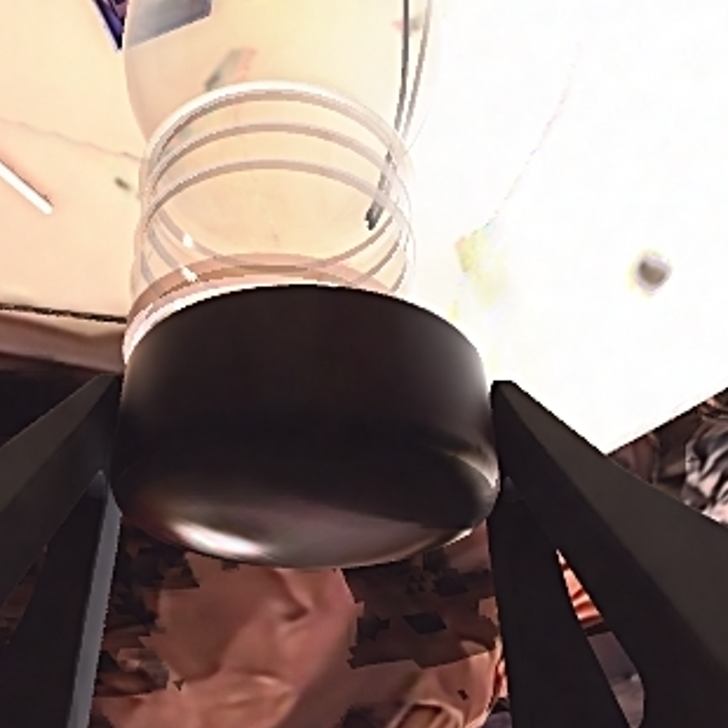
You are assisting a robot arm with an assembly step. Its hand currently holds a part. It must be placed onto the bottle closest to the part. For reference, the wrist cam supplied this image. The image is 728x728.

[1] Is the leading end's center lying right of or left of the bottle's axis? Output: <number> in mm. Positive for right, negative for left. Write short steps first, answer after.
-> Leading end at (305, 390), bottle at (270, 369)
Gap along the axis ≈ 5.3 mm
Pushed straight on, it lands at (306, 360)
Its miss has a component of 35.6 px right
Scale that way ≈ 6.46 px/mm
Offset = 35.6 / 6.46 = 5.5 mm
=> 5.5
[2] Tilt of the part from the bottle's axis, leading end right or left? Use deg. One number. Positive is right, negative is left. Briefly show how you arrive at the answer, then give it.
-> Leading end at (305, 390)
20 mm back along its center line: (303, 514)
If it were straight, that would be at (305, 514)
The difference has a component of 1.5 px left
At about 7.31 px/mm, that's 1.5 / 7.31 = 0.2 mm
Its rear end leans asin(0.2 / 20) = 1° that way, so its leading end points right
=> 1
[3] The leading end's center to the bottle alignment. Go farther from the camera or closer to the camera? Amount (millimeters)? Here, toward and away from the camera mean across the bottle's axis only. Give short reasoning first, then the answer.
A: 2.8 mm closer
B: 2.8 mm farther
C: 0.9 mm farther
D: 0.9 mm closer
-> Leading end at (305, 390), bottle at (270, 369)
Gap along the axis ≈ 5.3 mm
Pushed straight on, it lands at (306, 360)
Its miss has a component of 9.5 px closer to the camera
Scale that way ≈ 3.38 px/mm
Offset = 9.5 / 3.38 = 2.8 mm
=> B
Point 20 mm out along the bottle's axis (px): (266, 486)
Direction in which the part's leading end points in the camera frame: [0.01, -0.73, 0.69]
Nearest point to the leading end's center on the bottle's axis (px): (269, 398)
